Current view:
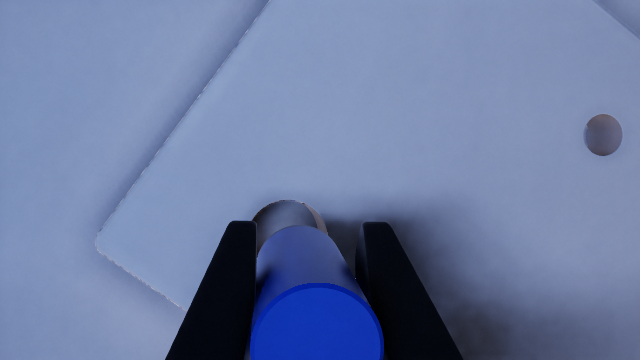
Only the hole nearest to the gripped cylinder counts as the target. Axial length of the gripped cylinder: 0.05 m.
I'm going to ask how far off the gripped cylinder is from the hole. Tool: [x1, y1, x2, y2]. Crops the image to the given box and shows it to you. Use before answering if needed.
[190, 140, 410, 360]
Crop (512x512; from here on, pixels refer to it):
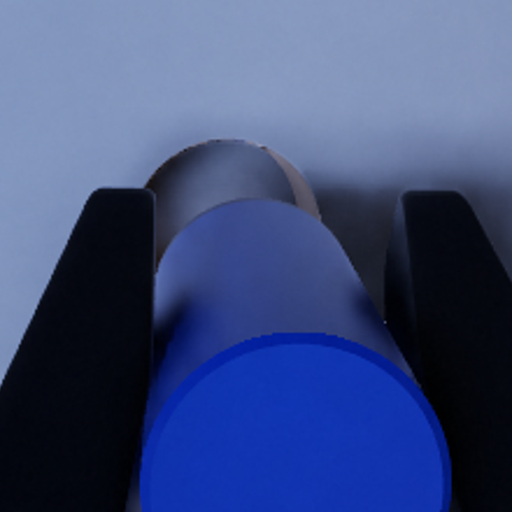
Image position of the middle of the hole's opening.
[226, 234]
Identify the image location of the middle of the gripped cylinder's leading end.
[254, 296]
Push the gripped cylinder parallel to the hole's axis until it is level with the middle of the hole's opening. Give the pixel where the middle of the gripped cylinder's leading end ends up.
[234, 272]
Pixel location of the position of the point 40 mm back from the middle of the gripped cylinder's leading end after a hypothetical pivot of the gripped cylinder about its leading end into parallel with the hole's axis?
[340, 399]
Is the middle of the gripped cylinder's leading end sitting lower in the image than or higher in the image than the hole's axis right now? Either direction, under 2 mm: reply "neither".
lower
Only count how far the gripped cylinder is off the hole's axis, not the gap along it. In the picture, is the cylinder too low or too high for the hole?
It's too low in the picture.
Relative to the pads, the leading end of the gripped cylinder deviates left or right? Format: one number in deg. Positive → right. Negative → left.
0
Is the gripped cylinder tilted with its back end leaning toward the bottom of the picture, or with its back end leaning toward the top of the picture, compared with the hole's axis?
down
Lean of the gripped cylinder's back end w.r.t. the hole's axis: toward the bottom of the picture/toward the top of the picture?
down
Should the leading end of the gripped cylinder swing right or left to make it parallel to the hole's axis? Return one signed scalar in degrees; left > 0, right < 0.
5
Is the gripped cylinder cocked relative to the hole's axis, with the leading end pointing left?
no
